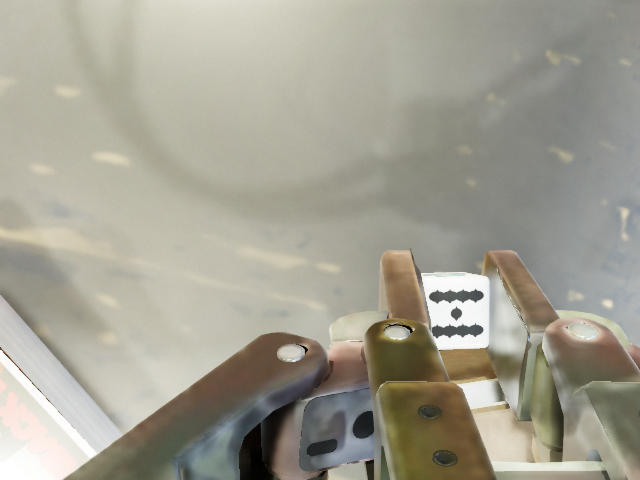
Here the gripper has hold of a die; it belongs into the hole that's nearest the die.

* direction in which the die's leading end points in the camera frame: [0.01, 1.00, 0.02]
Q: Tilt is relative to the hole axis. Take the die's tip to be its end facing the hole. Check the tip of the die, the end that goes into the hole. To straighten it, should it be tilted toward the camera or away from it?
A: Away from it
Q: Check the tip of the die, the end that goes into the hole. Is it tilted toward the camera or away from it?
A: Toward the camera
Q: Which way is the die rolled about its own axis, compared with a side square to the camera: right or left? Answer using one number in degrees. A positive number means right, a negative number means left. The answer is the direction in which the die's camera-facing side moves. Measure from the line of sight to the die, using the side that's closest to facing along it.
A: 17
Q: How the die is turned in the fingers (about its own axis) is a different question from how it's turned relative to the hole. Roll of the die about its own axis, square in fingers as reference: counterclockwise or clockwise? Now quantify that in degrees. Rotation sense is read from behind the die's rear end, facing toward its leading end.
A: 8° counterclockwise
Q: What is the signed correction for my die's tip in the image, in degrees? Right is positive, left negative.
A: 8°
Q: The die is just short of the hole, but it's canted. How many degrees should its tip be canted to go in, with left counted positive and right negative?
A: -8°
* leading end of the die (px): (445, 344)
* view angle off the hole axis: 75°
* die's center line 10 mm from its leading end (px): (444, 300)
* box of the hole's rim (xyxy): [427, 379, 520, 411]
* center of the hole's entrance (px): (471, 394)
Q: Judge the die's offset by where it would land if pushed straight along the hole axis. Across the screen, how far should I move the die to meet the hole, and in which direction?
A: 4.1 mm to the right
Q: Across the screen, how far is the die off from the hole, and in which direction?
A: 4.1 mm to the left
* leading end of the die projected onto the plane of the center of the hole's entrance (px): (453, 397)
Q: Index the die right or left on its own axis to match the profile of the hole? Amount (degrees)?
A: 9° left
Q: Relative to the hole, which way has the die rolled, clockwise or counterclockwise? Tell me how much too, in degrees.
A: 9° counterclockwise
